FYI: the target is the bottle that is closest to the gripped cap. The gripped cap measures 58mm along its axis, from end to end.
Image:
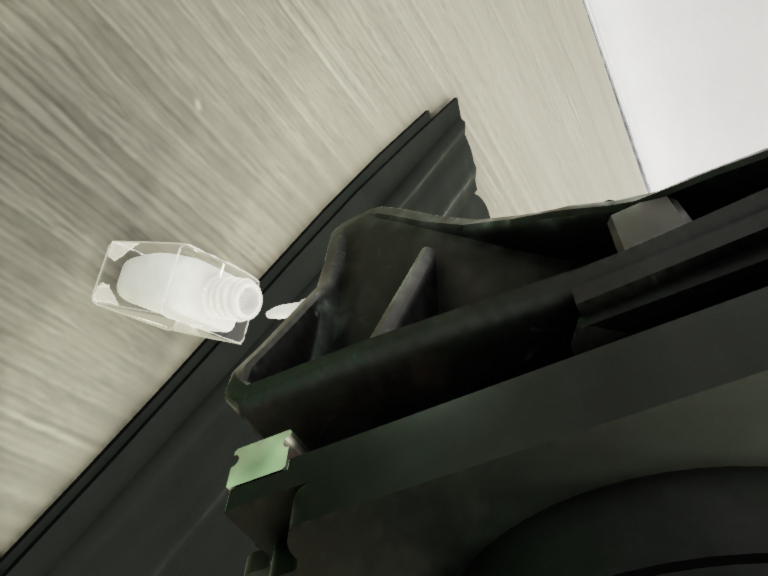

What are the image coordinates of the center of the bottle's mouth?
(249, 300)

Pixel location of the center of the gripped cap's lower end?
(268, 314)

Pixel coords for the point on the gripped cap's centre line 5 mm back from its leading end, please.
(283, 311)

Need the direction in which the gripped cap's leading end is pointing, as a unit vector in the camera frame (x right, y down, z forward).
[-0.84, 0.18, 0.52]

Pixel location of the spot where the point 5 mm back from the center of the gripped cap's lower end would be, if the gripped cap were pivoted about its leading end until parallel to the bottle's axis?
(282, 316)

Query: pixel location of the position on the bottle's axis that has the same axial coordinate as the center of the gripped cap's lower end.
(261, 302)

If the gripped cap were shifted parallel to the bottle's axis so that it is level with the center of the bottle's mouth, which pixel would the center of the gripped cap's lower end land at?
(256, 313)

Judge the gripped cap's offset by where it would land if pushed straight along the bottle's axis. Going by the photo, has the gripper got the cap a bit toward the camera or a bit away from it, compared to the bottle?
A bit away from the camera, 3.3 mm.
